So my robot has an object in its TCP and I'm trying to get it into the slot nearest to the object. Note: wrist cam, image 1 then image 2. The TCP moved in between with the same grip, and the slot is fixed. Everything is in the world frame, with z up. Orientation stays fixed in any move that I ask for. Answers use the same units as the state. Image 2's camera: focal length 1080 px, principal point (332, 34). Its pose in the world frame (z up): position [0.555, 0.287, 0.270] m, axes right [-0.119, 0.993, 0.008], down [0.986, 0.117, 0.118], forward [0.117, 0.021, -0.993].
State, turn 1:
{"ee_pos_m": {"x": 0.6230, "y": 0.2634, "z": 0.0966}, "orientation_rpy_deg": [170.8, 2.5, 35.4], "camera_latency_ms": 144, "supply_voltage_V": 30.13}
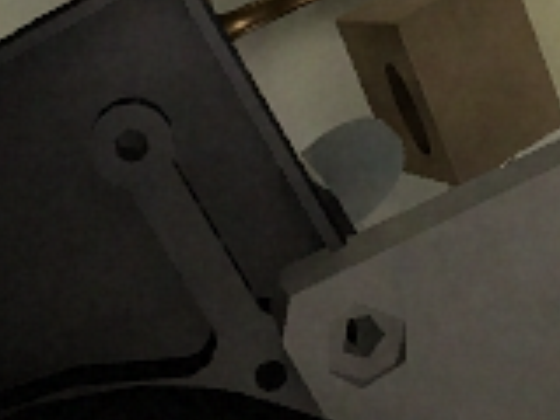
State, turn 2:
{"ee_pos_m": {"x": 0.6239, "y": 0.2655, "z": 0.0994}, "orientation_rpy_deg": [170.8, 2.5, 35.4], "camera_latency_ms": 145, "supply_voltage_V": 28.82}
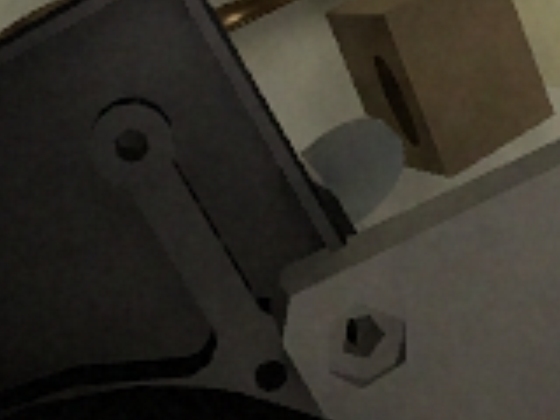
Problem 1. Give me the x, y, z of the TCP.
{"x": 0.6239, "y": 0.2655, "z": 0.0994}
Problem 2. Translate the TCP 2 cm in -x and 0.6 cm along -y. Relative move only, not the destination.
{"x": -0.0200, "y": -0.0060, "z": 0.0000}
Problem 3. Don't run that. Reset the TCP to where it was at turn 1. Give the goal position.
{"x": 0.6230, "y": 0.2634, "z": 0.0966}
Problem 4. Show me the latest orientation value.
[170.8, 2.5, 35.4]
